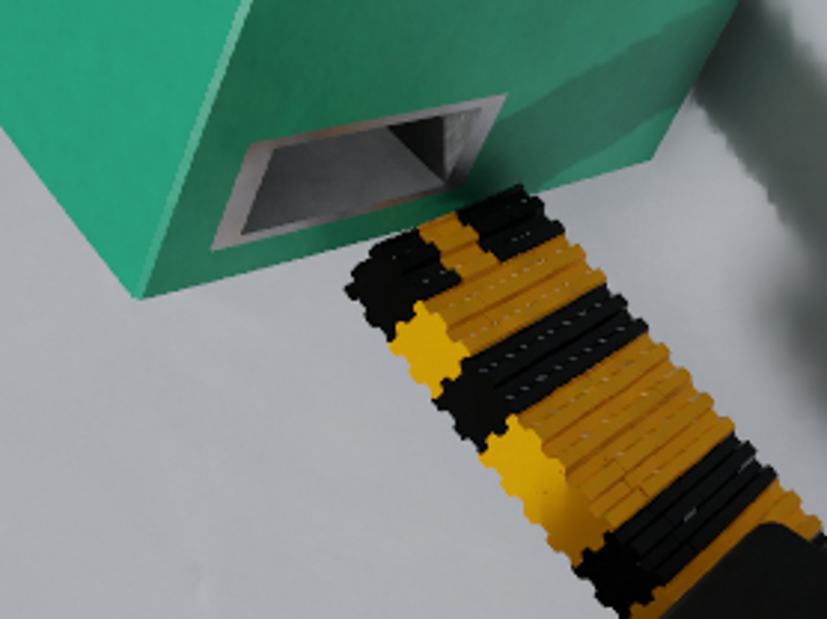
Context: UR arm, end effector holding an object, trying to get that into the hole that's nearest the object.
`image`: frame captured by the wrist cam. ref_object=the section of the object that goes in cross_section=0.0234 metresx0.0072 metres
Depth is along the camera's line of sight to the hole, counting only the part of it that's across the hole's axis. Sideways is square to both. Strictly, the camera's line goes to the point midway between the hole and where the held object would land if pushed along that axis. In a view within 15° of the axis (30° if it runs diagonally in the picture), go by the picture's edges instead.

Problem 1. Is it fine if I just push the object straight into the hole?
Not yet. Swing the object's rear end 7° up in the image and 13° toward the camera, pivoting on its leading end. Shift the object 13.5 mm toward the camera. Then push it straight in.
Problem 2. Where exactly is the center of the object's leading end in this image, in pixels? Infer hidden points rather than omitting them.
(434, 230)
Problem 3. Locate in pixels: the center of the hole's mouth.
(367, 168)
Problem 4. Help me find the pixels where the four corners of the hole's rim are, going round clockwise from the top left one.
(274, 147), (483, 106), (445, 185), (238, 236)
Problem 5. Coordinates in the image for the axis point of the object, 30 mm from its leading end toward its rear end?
(640, 478)
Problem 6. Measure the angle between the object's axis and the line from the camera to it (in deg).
77°
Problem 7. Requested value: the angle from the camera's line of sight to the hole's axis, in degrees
61°
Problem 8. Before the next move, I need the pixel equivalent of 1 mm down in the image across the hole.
11.4
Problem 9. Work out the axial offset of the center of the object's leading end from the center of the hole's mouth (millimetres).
2.3 mm
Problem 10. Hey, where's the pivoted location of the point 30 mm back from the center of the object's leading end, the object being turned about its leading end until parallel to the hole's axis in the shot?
(660, 446)
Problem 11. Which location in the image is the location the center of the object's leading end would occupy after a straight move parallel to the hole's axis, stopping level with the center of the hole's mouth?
(418, 215)
